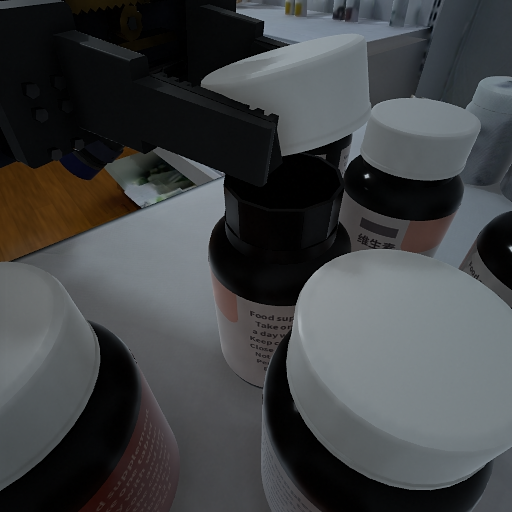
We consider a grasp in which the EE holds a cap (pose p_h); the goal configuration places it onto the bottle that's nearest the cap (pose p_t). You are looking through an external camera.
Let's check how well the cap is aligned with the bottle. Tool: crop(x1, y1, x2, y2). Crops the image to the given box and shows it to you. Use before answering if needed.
crop(150, 40, 390, 280)
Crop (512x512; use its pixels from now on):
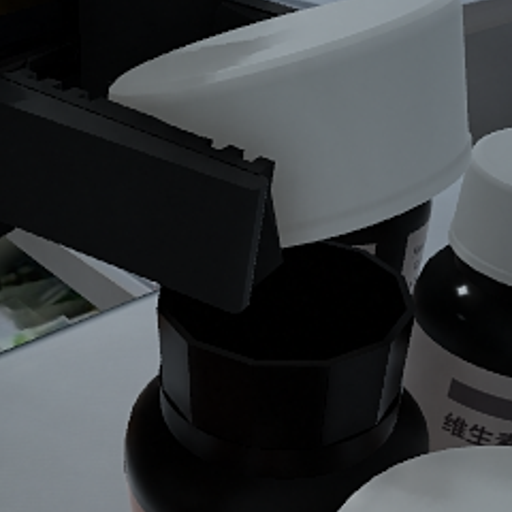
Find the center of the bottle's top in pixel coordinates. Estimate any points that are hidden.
(283, 291)
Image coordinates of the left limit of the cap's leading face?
(146, 219)
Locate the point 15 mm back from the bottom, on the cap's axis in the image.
(280, 72)
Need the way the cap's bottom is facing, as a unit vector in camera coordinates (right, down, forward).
[0.24, 0.78, 0.58]
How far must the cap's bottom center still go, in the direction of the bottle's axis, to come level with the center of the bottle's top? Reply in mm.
17.0 mm
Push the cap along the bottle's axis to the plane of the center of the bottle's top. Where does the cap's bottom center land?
(293, 288)
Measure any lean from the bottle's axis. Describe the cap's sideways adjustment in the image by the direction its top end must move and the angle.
Right, 14°
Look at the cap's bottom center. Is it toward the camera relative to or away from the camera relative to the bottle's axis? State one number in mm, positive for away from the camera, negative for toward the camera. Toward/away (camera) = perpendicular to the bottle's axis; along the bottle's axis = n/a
1.2
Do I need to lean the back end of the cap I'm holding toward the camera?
Yes.
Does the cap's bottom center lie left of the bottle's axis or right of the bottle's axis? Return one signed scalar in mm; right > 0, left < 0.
1.5
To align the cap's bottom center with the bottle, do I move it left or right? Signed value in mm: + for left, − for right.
1.5
